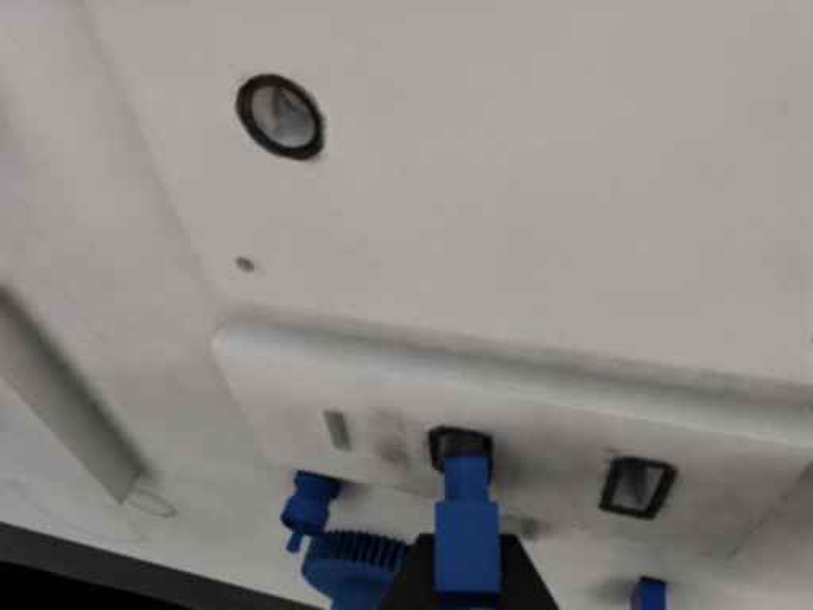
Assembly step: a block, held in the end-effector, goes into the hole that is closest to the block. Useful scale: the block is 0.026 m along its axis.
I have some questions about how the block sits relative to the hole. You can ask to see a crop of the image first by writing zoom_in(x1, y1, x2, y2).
zoom_in(310, 360, 560, 610)
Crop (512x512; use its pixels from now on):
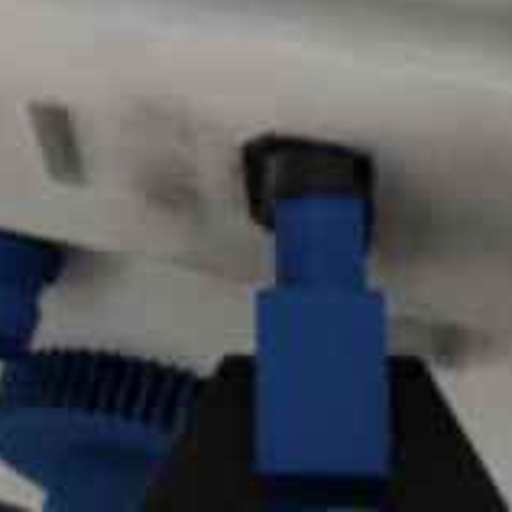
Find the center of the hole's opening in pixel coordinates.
(310, 195)
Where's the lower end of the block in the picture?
(319, 213)
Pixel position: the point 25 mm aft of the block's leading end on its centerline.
(323, 475)
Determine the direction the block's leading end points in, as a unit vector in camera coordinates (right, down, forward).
[0.04, -0.83, 0.56]
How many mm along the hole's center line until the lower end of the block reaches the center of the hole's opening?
3 mm
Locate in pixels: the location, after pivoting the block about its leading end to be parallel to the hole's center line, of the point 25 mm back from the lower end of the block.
(266, 455)
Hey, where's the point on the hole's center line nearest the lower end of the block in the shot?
(304, 220)
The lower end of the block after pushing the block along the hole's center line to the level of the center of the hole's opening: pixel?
(324, 187)
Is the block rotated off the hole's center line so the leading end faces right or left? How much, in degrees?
left, 12.9°
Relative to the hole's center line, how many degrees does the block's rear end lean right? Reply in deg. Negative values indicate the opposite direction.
12.9
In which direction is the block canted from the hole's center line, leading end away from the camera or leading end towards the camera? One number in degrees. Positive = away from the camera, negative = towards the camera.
-8.3
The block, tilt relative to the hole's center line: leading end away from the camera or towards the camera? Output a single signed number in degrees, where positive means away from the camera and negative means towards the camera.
-8.3
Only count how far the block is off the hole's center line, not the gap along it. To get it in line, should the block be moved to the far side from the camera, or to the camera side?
To the far side from the camera, 2 mm.
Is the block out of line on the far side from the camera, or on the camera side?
On the camera side, 2 mm.
